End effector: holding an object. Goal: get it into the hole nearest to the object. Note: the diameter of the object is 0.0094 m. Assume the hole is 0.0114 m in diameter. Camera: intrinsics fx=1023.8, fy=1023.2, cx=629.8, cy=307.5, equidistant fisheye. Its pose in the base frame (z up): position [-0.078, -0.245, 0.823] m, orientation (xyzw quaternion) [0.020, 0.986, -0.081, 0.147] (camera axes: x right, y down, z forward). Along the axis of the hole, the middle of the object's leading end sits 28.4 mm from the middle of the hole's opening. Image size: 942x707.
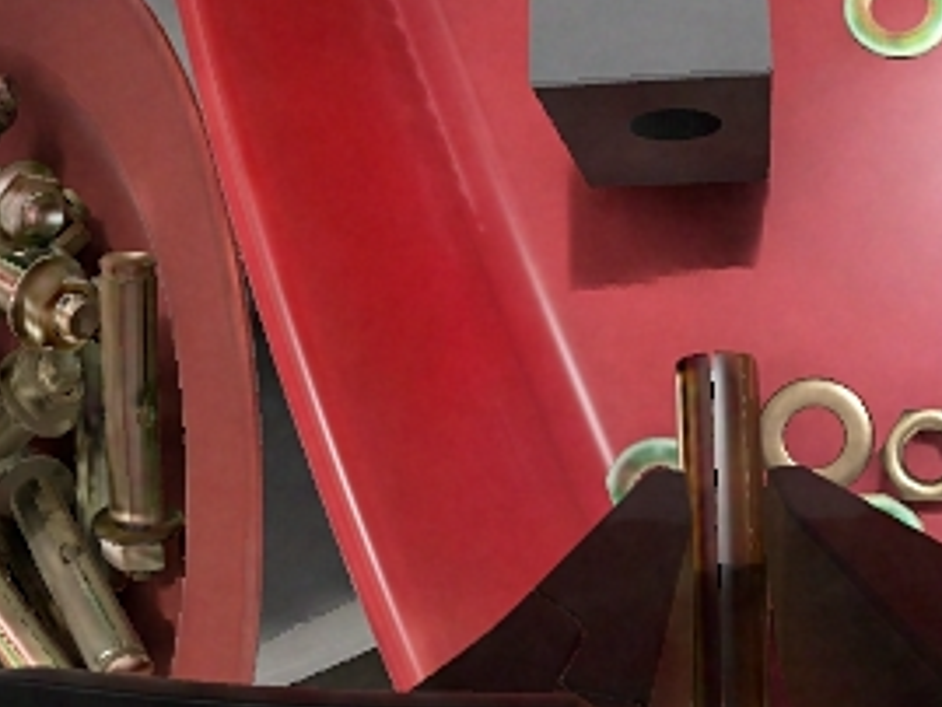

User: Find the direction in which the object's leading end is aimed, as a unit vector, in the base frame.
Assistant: [0.04, -0.99, -0.11]
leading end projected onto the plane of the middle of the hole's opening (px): [708, 122]
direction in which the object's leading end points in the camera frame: [-0.02, -0.96, 0.28]
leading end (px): [716, 360]
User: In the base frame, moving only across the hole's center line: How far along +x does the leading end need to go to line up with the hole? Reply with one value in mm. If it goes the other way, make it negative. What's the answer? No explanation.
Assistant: 4.0
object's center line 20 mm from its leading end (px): [723, 537]
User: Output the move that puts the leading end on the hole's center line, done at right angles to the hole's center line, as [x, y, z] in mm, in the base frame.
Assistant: [4.0, 0.0, 0.3]
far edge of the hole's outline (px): [676, 140]
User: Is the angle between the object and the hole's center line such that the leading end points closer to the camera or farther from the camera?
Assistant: farther
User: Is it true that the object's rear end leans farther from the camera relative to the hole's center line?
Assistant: no
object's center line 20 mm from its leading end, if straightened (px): [720, 537]
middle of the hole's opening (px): [675, 125]
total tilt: 7°
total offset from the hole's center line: 4.0 mm
